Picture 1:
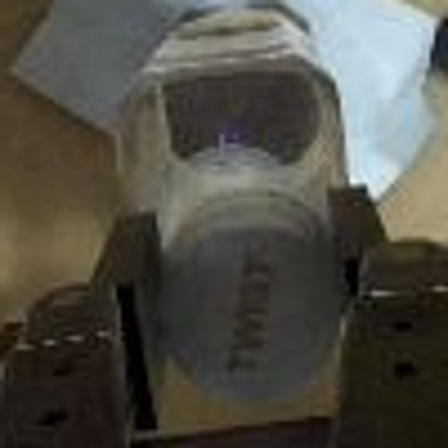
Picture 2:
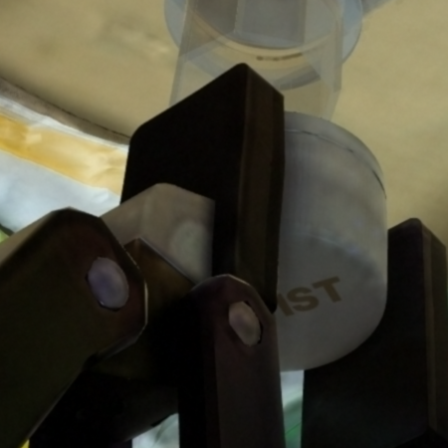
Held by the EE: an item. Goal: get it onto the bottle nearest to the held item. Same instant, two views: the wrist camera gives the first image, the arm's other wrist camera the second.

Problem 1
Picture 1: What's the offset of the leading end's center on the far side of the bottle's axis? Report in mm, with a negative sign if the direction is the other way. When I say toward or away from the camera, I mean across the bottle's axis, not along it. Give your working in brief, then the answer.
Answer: Picture 1: leading end at [252, 274], bottle at [227, 251]
Picture 2: leading end at [275, 194], bottle at [253, 97]
Let g be the gap along the axis, d the offset away from picture 1's camera, and s the offset to the right in picture 1
s ≈ 4.9 mm
In picture 1 it looks 3.8 mm out along the axis: 0.35 g + 0.94 d - 0.03 s = 3.8
In picture 2 it looks 13.6 mm out along the axis: 0.67 g + 0.44 d + 0.6 s = 13.6
Solving: g = 17.4 mm, d = -2.3 mm
Answer: -2.3

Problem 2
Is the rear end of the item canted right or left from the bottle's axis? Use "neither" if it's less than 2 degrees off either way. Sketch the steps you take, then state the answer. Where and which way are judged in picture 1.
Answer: Leading end at [252, 274]
20 mm back along its center line: [252, 313]
If it were straight, that would be at [252, 322]
The difference has a component of 0.8 px left
At about 6.28 px/mm, that's 0.8 / 6.28 = 0.1 mm
Its rear end leans asin(0.1 / 20) = 0° that way
Answer: neither

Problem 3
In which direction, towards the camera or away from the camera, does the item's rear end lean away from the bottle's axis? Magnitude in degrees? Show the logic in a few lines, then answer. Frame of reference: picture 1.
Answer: If it were straight, the item would be seen about 22° from end-on
It's seen about 18° from end-on
Its rear end leans 22 - 18 = 4° towards the camera, so its leading end points away from the camera
Answer: towards, 4 degrees

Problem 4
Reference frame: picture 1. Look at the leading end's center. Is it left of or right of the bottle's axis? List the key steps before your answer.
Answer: Leading end at [252, 274], bottle at [227, 251]
Gap along the axis ≈ 17.3 mm
Pushed straight on, it lands at [252, 241]
Its miss has a component of 24.8 px right
Scale that way ≈ 5.02 px/mm
Offset = 24.8 / 5.02 = 4.9 mm
Answer: right
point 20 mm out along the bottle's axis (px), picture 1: [224, 291]
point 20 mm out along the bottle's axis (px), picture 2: [242, 192]
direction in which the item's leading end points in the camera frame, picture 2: [-0.05, -0.67, 0.74]
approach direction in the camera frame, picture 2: [0.01, -0.70, 0.71]
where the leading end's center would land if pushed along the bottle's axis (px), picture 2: [282, 113]

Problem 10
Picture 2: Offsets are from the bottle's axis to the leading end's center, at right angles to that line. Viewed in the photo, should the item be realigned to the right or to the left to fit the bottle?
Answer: Left

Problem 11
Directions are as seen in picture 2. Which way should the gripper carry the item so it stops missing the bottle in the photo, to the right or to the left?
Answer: It should carry it to the left.
